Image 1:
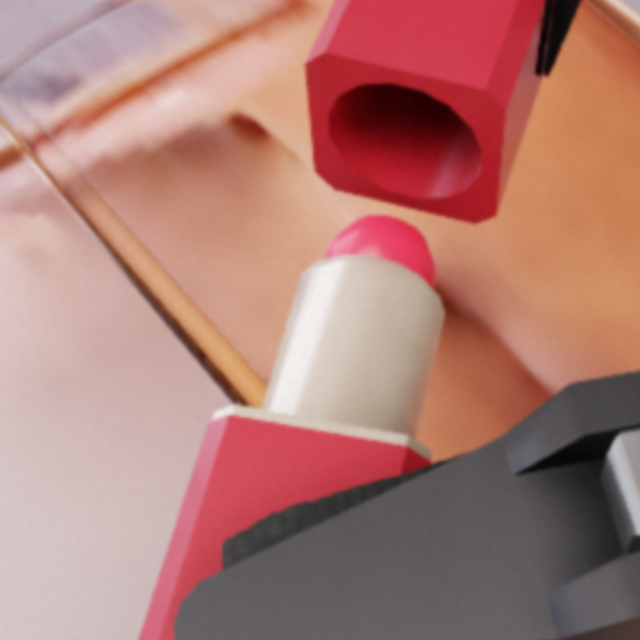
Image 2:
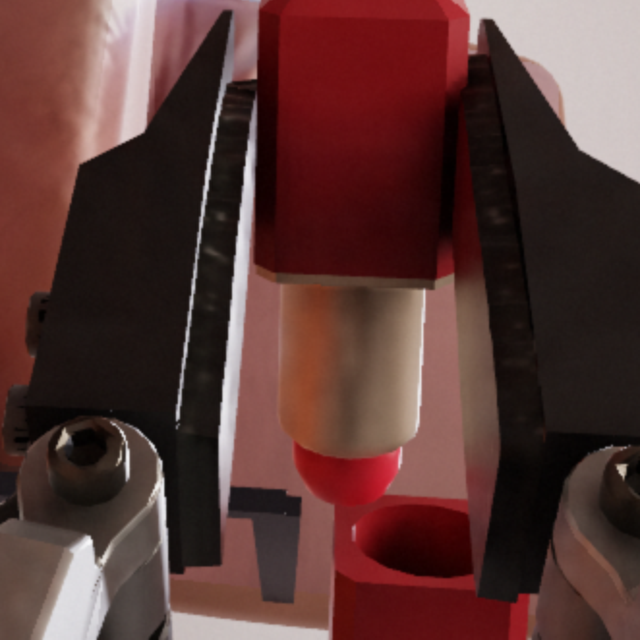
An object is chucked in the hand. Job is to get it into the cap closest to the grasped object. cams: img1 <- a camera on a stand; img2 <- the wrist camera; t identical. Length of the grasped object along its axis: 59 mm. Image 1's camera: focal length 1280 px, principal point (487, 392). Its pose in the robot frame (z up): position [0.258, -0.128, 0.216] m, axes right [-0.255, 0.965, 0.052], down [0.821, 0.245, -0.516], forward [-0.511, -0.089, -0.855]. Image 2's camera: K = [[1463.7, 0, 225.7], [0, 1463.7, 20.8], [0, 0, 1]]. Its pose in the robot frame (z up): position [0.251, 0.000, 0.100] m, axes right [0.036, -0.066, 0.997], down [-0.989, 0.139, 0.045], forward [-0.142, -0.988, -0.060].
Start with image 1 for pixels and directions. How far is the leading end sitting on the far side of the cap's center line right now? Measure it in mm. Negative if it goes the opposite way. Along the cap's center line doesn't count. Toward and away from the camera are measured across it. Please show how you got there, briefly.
Image 1: leading end at (390, 230), cap at (404, 143)
Image 2: leading end at (345, 496), cap at (427, 539)
Let g be the gap along the axis, d the offset away from image 1's camera, and s the offset to the right in image 1
s ≈ 1.9 mm
In image 1 it looks 9.1 mm out along the axis: 0.77 g + 0.64 d - 0.01 s = 9.1
In image 2 it looks -9.3 mm across the axis (right is positive): -0.99 d - 0.15 s = -9.3
Solving: g = 4.3 mm, d = 9.1 mm
So: 9.1

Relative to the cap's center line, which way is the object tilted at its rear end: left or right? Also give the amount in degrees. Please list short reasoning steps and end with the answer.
Leading end at (390, 230)
30 mm back along its center line: (326, 474)
If it were straight, that would be at (298, 466)
The difference has a component of 28.6 px right
At about 10.44 px/mm, that's 28.6 / 10.44 = 2.7 mm
Its rear end leans asin(2.7 / 30) = 5° that way, so its leading end points left
So: 5° right
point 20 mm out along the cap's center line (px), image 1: (344, 294)
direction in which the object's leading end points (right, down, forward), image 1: [0.17, -0.85, 0.50]
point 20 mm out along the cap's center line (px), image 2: (437, 368)
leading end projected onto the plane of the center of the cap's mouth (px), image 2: (343, 532)
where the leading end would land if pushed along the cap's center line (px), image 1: (401, 200)
